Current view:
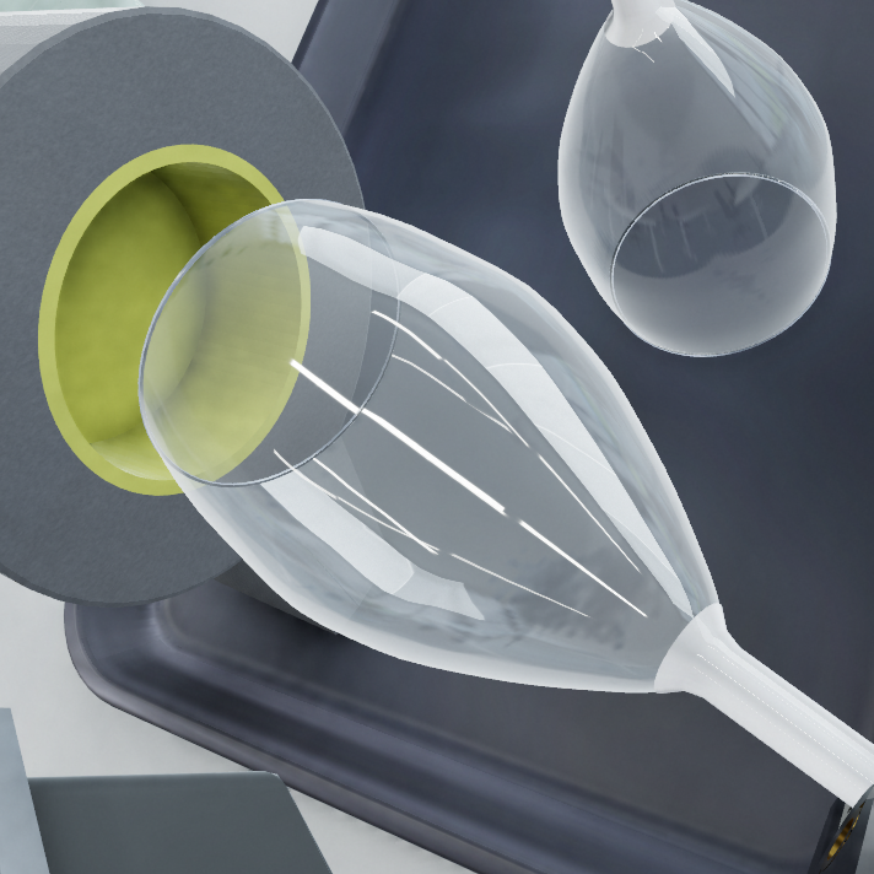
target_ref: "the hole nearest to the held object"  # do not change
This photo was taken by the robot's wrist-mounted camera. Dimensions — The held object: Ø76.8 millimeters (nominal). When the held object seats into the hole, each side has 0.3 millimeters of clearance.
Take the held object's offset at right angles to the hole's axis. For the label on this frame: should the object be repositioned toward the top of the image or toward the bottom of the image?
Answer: Top
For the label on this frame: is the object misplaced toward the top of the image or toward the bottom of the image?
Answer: Bottom
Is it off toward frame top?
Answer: No
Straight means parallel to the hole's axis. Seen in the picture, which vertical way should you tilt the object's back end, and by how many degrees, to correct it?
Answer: Up, 16°
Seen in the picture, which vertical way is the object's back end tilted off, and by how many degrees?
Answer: Down, 16°
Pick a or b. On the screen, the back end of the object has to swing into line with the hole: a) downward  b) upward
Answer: b
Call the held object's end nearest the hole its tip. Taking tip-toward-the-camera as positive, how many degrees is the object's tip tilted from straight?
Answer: -6 degrees
